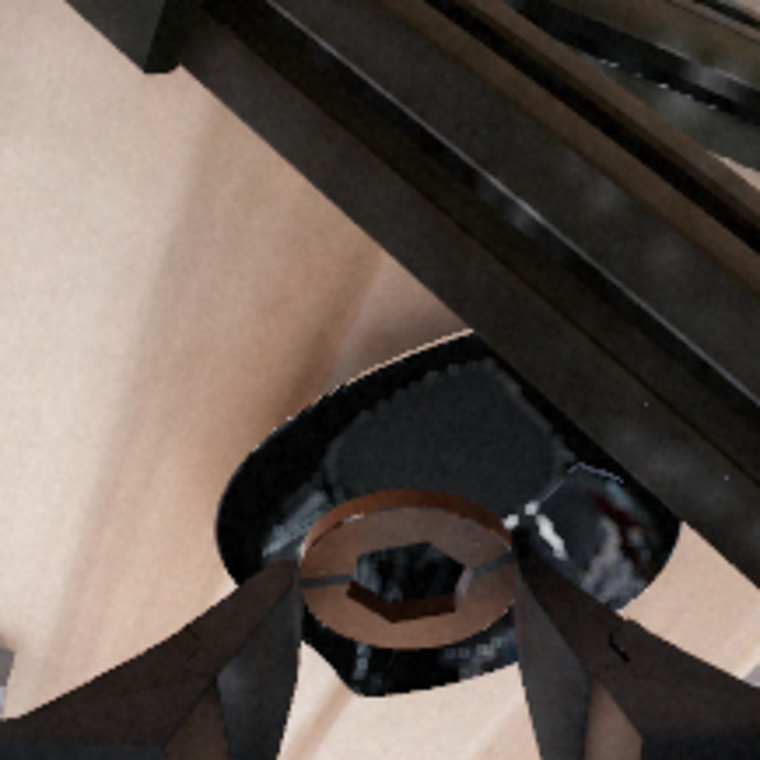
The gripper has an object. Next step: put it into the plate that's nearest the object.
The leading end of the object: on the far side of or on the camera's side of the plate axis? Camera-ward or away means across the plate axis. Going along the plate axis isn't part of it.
Camera's side
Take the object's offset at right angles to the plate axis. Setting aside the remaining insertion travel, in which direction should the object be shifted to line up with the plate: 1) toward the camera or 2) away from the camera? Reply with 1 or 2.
2
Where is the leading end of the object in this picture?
(408, 563)
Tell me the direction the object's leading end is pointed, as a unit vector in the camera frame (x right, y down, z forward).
[-0.03, -0.59, 0.81]
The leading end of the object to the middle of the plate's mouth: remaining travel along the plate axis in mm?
22.5 mm
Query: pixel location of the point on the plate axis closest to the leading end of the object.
(453, 631)
